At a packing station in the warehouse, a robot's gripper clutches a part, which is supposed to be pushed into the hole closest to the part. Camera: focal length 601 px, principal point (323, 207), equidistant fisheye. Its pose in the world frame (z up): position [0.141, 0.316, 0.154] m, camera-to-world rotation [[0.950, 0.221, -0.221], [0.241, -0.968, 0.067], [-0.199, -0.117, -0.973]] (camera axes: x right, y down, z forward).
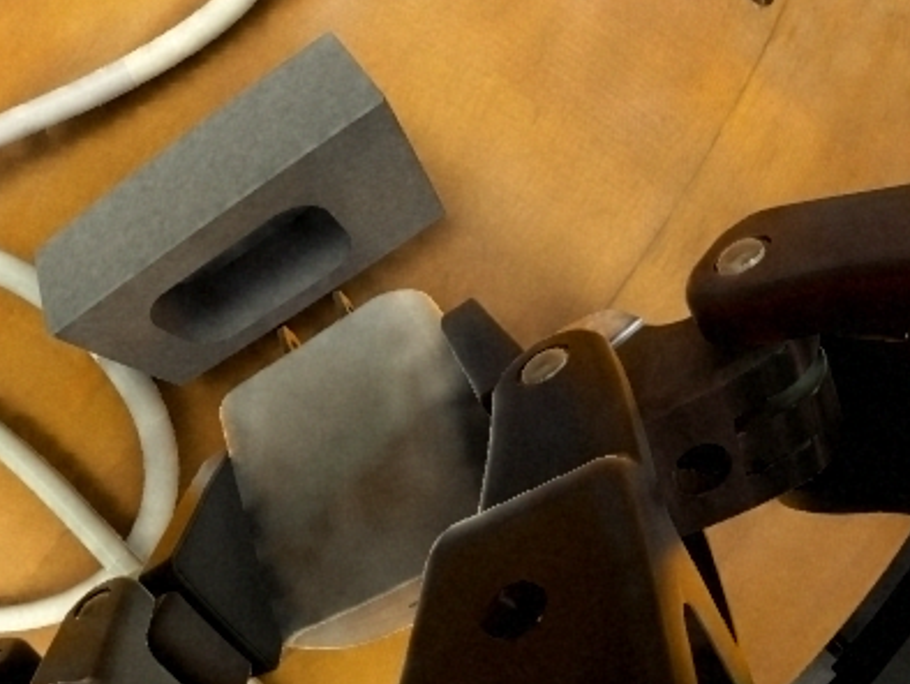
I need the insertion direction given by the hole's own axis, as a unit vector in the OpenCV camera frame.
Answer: [-0.41, -0.70, 0.58]
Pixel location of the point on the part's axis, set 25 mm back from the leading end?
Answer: (357, 417)
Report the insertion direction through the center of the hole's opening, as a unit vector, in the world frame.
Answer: [-0.67, 0.62, -0.40]
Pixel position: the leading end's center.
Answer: (313, 314)
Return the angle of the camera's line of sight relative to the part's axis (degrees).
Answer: 48.5°
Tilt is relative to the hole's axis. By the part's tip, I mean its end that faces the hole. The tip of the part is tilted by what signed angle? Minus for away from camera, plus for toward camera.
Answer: -14.2°
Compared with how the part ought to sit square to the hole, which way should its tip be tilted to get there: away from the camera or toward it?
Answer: Toward it
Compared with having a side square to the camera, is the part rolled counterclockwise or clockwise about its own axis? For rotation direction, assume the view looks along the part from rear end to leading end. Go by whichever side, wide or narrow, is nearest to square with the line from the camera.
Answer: Counterclockwise
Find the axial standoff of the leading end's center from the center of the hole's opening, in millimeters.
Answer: 13 mm
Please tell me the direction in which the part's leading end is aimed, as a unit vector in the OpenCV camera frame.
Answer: [-0.30, -0.56, 0.77]
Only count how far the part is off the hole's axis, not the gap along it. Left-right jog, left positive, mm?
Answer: 8 mm
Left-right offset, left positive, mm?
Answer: -8 mm
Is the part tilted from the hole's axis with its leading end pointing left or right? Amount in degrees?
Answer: Right, 3.5°
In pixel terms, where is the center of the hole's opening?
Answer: (252, 281)
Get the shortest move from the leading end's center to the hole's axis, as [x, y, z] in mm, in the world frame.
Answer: [-5.8, -5.3, 1.5]
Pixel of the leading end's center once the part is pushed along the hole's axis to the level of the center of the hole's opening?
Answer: (287, 263)
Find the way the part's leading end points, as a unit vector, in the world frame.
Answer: [-0.58, 0.52, -0.62]
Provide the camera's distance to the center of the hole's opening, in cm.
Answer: 12.3 cm
